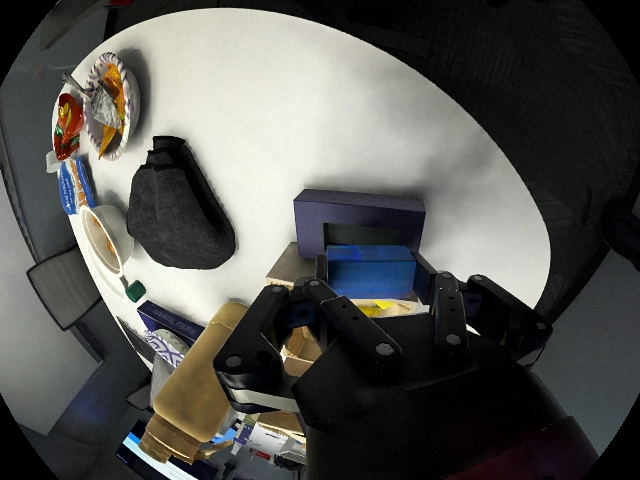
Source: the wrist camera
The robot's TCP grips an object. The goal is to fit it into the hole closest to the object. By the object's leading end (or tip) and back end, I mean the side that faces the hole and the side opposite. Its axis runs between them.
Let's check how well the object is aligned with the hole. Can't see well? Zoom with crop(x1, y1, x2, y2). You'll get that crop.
crop(280, 170, 440, 330)
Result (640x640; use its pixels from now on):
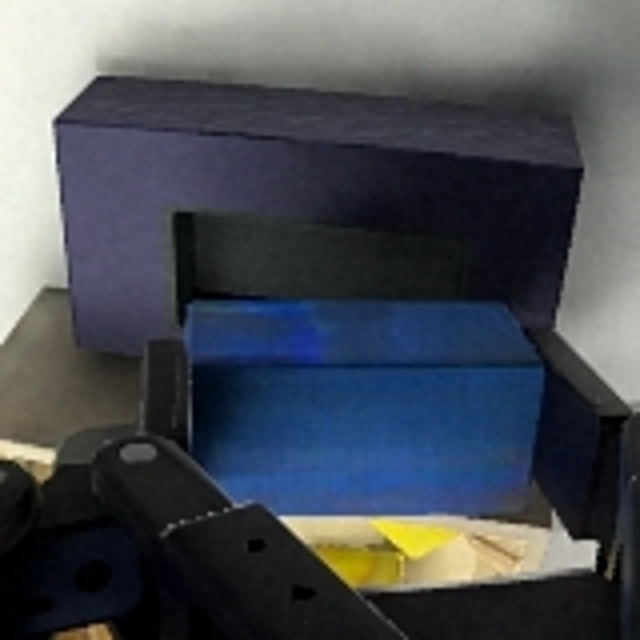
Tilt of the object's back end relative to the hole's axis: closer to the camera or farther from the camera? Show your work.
Leading end at (346, 372)
20 mm back along its center line: (359, 423)
If it were straight, that would be at (331, 440)
The difference has a component of 20.7 px closer to the camera
At about 4.49 px/mm, that's 20.7 / 4.49 = 4.6 mm
Its back end leans asin(4.6 / 20) = 13° that way, so its leading end points farther from the camera
So: closer
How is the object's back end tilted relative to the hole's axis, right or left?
right
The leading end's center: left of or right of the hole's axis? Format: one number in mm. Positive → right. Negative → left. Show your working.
Leading end at (346, 372), hole at (312, 286)
Gap along the axis ≈ 26.5 mm
Pushed straight in, it lands at (362, 298)
Its miss has a component of 51.1 px right
Scale that way ≈ 4.73 px/mm
Offset = 51.1 / 4.73 = 10.8 mm
So: 10.8
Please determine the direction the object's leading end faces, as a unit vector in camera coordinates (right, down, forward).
[0.06, -0.34, 0.94]
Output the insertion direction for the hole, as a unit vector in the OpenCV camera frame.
[0.28, -0.51, 0.81]
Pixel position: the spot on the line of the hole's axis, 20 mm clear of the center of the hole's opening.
(296, 339)
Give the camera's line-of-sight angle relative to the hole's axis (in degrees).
32°
